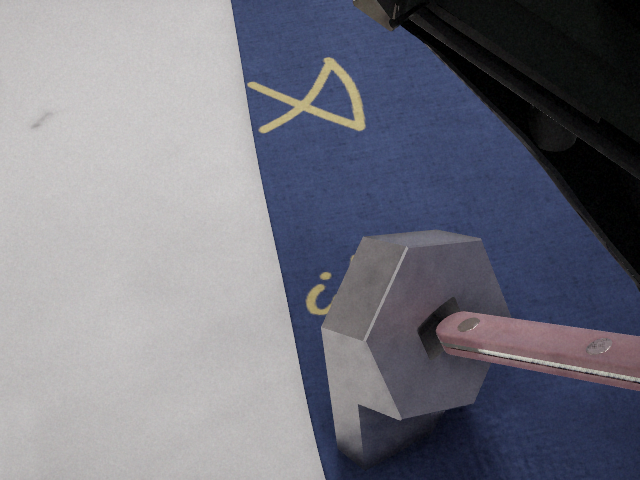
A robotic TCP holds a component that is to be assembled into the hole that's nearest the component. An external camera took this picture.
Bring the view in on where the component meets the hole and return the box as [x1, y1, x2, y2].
[380, 260, 530, 410]
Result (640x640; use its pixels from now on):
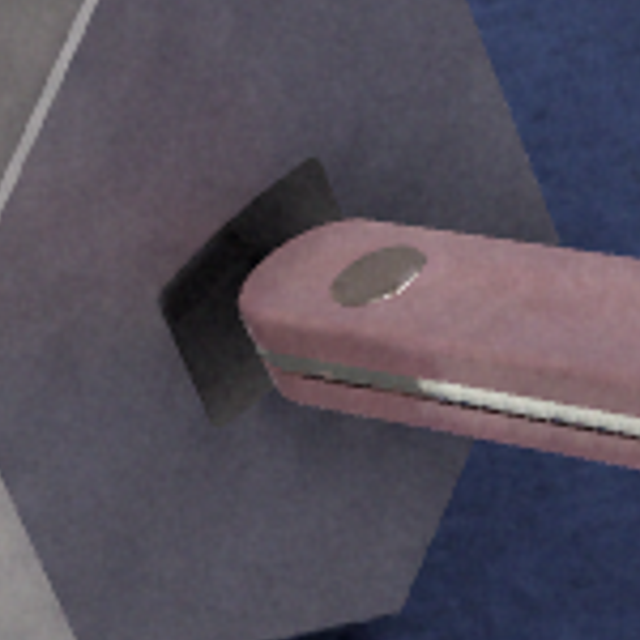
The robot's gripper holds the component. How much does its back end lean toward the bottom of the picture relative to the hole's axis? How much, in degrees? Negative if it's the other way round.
-5
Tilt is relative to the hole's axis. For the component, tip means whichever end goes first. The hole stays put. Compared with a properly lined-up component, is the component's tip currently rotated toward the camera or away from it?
The tip is rotated 4° away from the camera.
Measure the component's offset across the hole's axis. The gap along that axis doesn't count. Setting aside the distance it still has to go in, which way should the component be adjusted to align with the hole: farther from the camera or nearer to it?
Nearer
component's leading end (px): (281, 302)
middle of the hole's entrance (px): (266, 292)
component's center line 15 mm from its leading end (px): (437, 329)
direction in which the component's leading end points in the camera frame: [-0.57, -0.05, 0.82]
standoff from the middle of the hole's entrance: 1 mm
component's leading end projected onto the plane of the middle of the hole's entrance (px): (271, 299)
